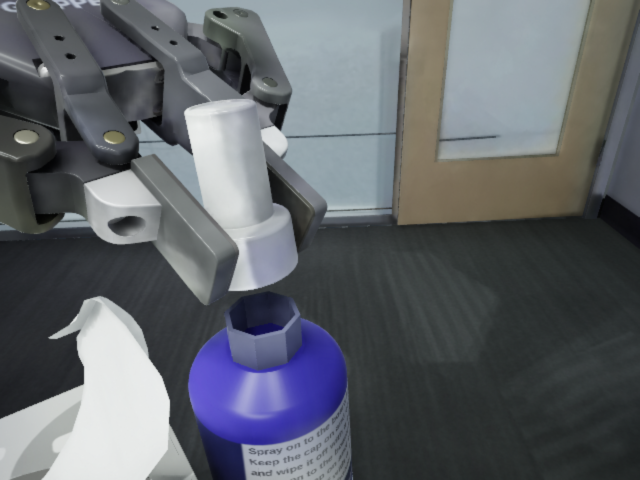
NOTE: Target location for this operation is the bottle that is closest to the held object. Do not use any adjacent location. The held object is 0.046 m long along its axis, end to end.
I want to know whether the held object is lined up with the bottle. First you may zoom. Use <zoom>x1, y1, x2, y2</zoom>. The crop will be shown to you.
<zoom>100, 50, 480, 430</zoom>
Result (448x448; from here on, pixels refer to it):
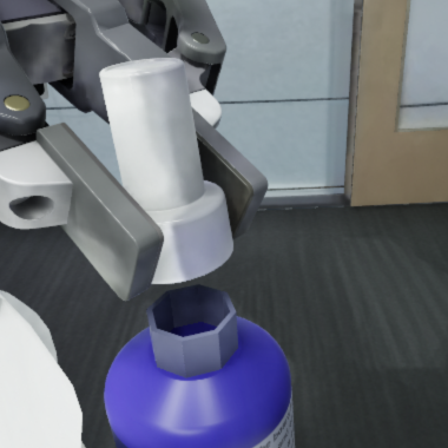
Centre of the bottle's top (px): (191, 310)
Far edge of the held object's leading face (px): (174, 229)
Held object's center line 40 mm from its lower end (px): (147, 94)
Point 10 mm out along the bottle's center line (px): (187, 278)
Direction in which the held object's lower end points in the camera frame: [0.10, 0.90, 0.43]
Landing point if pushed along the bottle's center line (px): (182, 299)
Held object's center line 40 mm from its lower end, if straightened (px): (158, 96)
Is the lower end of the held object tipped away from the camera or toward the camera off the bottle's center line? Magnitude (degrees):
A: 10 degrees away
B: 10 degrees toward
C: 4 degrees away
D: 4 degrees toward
D
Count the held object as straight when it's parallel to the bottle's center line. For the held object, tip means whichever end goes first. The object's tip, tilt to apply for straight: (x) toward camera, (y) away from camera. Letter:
y
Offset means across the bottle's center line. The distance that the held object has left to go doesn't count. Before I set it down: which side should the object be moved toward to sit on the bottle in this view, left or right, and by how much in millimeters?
Right, 1.8 millimeters
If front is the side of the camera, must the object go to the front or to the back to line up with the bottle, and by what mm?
To the front, 5.2 mm.
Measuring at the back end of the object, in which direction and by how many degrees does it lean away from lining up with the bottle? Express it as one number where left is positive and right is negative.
+3°
